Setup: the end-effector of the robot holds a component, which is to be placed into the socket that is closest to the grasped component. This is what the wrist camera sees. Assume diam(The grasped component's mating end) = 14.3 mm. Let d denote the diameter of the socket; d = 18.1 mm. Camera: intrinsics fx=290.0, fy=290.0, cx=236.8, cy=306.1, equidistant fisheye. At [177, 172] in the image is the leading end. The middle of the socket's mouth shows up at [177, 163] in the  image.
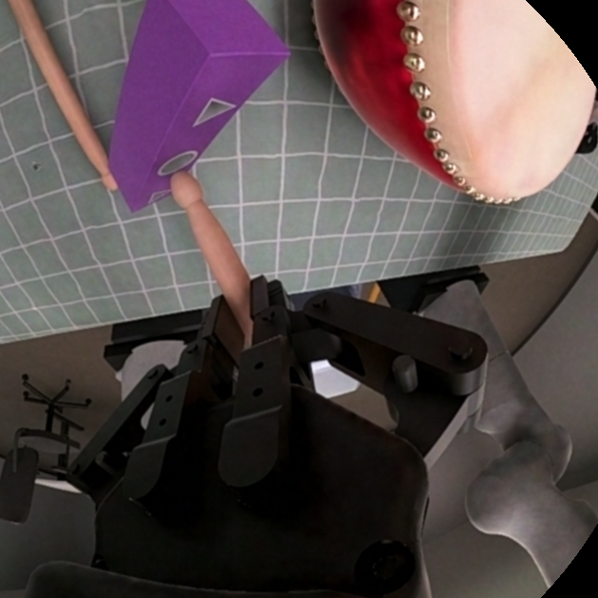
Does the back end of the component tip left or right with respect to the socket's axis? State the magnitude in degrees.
left, 1°
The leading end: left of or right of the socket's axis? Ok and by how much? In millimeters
left, 2.6 mm
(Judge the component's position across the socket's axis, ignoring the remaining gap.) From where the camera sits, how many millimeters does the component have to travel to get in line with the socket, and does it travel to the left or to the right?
2.6 mm, to the right
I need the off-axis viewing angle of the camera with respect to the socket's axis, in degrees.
73°
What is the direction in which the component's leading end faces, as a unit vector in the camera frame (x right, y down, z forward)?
[-0.46, -0.88, -0.14]
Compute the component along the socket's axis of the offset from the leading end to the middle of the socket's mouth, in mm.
4.3 mm
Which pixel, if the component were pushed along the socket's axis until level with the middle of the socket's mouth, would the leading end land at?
[173, 165]
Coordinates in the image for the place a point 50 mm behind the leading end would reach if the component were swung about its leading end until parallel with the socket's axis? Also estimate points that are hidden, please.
[224, 259]
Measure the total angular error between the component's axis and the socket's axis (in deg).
5°
